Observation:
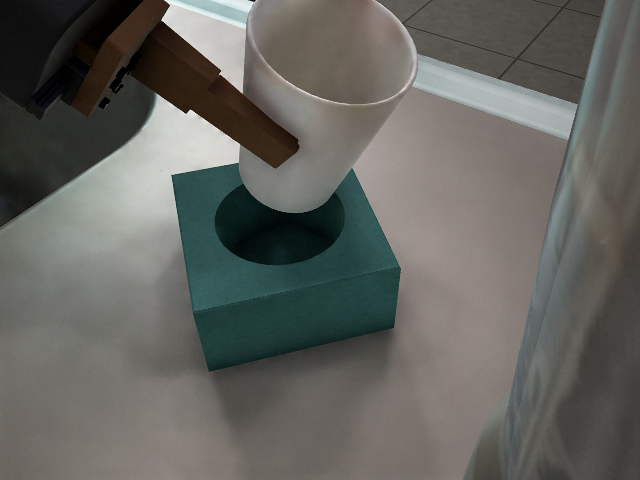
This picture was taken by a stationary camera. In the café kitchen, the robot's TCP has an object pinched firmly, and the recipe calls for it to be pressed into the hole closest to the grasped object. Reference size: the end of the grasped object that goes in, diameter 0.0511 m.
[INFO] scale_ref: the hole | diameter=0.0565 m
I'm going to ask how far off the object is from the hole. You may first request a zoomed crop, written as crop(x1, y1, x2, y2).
crop(130, 0, 510, 380)
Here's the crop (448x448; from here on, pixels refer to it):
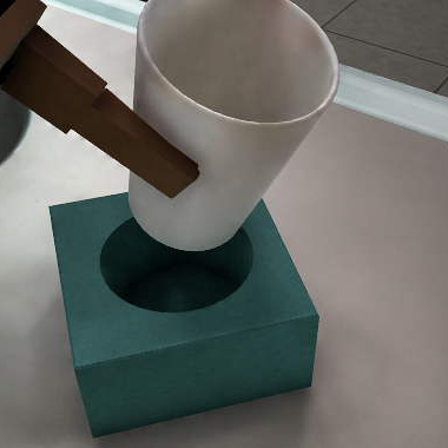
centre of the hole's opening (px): [176, 255]
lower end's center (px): [186, 202]
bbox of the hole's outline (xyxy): [99, 205, 253, 312]
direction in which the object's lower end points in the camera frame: [-0.26, 0.50, 0.83]
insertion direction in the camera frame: [0.02, 0.69, 0.72]
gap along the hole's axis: 9.5 mm
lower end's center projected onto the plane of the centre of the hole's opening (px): [187, 221]
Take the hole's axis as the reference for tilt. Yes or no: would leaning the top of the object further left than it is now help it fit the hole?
yes
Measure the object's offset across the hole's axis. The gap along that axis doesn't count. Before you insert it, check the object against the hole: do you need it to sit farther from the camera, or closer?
Closer
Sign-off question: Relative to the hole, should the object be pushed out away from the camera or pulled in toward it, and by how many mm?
In toward the camera, 17.9 mm
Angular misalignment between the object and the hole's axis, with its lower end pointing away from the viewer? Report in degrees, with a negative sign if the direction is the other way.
14
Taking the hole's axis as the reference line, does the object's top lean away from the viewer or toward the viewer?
toward
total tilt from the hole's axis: 20°
